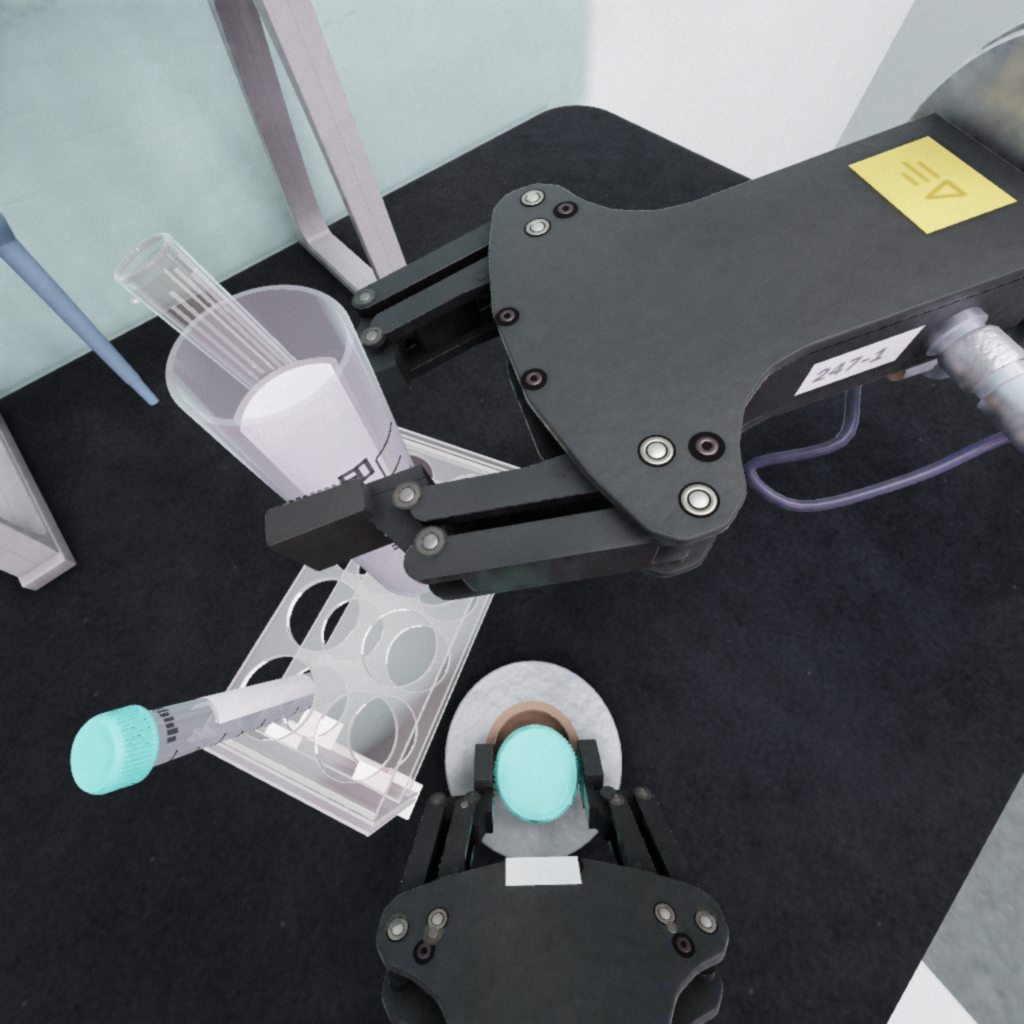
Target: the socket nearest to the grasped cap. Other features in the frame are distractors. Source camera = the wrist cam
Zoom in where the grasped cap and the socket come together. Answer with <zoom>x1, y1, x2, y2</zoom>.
<zoom>390, 640, 620, 870</zoom>
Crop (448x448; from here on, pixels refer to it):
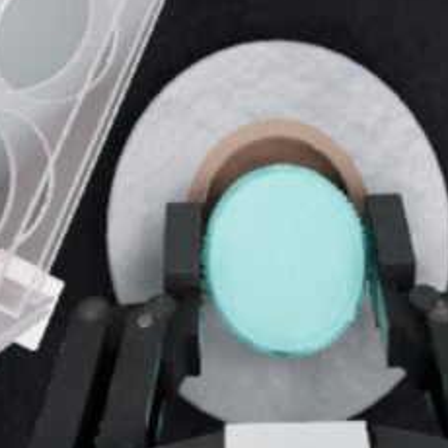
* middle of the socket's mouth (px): (278, 220)
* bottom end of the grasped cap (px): (284, 253)
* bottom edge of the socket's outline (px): (280, 311)
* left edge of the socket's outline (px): (201, 220)
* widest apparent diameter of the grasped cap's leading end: 186 px
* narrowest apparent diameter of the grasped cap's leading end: 160 px
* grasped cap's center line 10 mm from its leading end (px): (285, 257)
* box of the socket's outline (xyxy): [201, 136, 356, 311]
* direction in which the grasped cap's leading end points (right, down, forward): [0.01, 0.45, 0.89]
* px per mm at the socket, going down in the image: 5.0
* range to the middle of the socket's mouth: 22.3 cm
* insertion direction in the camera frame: [0.02, 0.42, 0.91]

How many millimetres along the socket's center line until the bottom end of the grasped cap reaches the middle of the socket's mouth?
Can't tell exactly from nearly end-on: roughly 0 to 12 mm. A side view would help.
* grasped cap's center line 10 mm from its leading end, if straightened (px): (285, 258)
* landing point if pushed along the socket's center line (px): (283, 249)
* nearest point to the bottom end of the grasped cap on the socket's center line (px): (279, 223)

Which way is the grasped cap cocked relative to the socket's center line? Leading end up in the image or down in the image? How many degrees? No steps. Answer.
down, 1°

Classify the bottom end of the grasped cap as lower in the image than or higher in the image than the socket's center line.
lower
